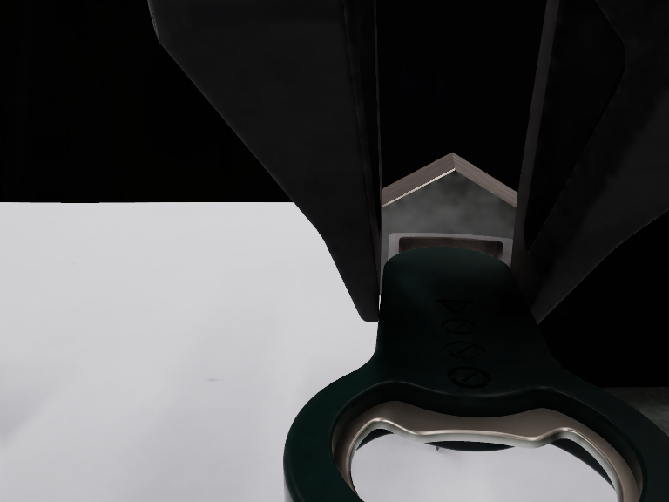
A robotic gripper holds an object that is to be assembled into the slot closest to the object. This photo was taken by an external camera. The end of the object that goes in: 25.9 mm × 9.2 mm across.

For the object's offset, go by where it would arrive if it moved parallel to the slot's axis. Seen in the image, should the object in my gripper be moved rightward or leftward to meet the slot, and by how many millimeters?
Rightward, 2 mm
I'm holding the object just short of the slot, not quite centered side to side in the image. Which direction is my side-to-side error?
Leftward.
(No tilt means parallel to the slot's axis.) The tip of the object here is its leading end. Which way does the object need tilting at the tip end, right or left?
Right
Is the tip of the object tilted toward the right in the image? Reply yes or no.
no
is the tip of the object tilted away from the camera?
no
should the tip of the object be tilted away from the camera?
yes
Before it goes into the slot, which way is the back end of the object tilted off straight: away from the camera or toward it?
The back end is tilted 2.2° away from the camera.
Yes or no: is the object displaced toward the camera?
Yes
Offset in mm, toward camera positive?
5 mm
